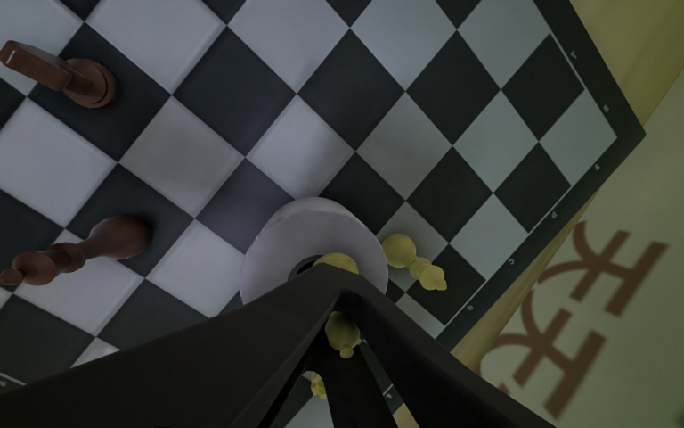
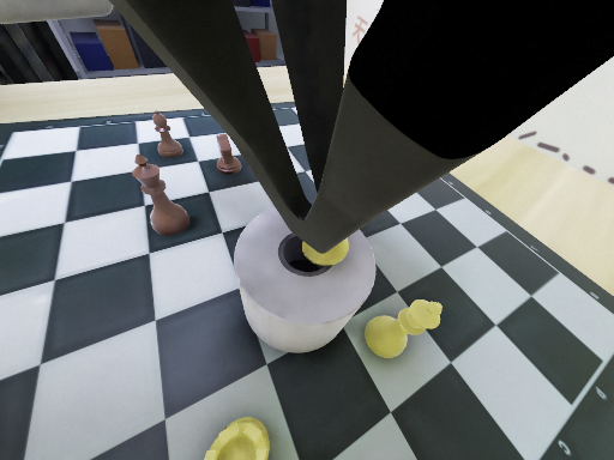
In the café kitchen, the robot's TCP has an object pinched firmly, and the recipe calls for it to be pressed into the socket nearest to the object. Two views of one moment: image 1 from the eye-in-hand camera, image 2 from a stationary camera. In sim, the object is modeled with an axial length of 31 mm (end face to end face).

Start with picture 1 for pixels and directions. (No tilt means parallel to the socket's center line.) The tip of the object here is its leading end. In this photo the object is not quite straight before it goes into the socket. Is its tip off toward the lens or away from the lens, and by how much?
Toward the lens, 5°

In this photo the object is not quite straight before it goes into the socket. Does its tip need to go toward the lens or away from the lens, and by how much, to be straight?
Away from the lens, 5°

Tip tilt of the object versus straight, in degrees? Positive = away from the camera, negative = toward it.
-5°

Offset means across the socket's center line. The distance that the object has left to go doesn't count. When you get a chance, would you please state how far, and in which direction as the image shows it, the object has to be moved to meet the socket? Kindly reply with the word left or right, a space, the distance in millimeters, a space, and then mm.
left 5.9 mm

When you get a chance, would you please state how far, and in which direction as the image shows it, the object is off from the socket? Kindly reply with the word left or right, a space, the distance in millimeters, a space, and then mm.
right 5.9 mm

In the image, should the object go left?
Yes

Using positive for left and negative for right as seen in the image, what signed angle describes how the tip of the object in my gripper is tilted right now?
-5°

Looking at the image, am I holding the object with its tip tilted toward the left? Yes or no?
No

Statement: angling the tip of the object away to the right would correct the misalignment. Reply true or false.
false

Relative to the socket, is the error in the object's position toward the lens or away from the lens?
Toward the lens

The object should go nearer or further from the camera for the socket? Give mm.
Further, 2.8 mm.
